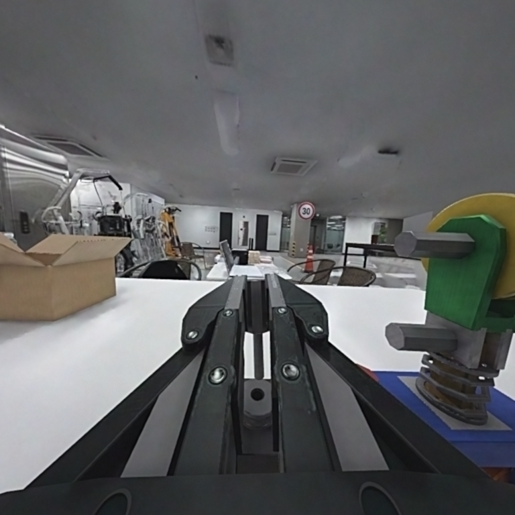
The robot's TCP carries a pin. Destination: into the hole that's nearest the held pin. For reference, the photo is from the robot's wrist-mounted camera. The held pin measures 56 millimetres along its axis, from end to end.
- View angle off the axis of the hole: 43.7°
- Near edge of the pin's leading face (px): [259, 381]
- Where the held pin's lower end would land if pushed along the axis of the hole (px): [258, 398]
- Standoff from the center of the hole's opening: 13.4 mm
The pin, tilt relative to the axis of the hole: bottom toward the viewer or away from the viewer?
Toward
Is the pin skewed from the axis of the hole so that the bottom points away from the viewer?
No
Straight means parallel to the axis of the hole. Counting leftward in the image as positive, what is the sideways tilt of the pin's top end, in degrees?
5.7°
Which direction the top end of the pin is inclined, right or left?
It is inclined to the left.
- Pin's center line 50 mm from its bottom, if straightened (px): [264, 294]
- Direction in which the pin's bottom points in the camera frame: [0.04, 0.99, -0.16]
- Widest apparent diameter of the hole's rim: 12 px
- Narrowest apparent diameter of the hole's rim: 11 px
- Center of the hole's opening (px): [257, 394]
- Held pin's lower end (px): [259, 378]
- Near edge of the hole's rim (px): [257, 400]
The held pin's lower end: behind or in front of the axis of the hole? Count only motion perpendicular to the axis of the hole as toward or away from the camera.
In front
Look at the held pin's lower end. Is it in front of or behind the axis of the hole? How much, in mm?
In front, 2.7 mm
